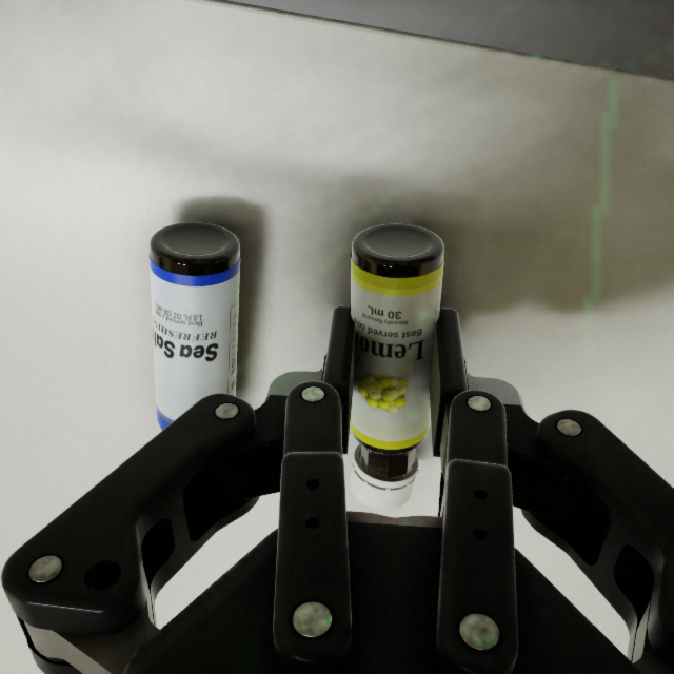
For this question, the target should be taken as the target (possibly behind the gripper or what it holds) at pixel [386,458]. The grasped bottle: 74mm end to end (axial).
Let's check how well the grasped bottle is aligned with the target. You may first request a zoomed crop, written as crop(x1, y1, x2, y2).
crop(300, 340, 520, 560)
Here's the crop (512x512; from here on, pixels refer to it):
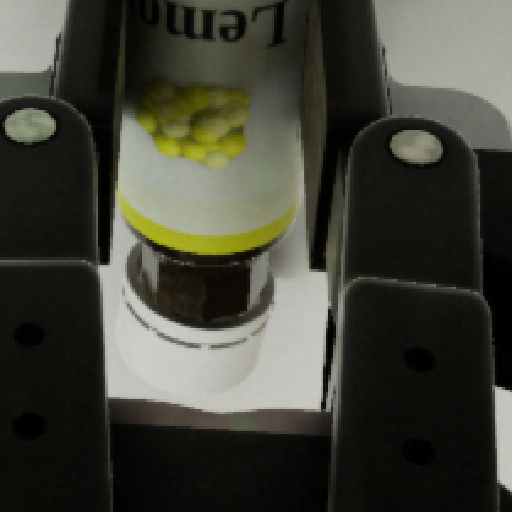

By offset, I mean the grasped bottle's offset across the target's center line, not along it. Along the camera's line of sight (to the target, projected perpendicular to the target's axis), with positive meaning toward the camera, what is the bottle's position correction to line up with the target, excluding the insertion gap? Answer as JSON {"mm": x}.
{"mm": -3.0}

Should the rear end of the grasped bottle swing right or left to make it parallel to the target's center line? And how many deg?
6.5° right

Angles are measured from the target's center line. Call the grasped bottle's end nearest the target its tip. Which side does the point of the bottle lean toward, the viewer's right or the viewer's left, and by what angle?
The viewer's right, 6.5°

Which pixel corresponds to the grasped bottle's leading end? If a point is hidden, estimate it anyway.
(203, 277)

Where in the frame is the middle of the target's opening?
(200, 274)

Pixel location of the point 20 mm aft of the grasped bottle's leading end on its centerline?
(209, 160)

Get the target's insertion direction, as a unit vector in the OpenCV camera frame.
[-0.11, 0.82, 0.56]

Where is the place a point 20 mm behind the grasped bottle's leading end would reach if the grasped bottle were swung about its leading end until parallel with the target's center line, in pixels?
(227, 162)

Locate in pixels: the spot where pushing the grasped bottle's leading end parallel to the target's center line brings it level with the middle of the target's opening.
(201, 289)

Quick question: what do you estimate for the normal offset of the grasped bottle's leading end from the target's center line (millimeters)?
3.0
